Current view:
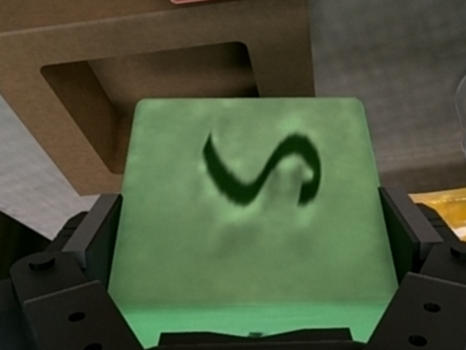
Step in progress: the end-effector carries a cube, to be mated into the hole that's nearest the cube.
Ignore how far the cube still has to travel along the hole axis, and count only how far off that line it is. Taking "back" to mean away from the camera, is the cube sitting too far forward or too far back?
too far forward
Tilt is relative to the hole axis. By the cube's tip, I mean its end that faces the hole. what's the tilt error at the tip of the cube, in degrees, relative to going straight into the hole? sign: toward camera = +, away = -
-5°
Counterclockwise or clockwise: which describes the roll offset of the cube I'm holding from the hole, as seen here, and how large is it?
Clockwise, 9°.
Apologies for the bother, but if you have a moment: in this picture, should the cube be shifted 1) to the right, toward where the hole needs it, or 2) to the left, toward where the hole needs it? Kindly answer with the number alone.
2
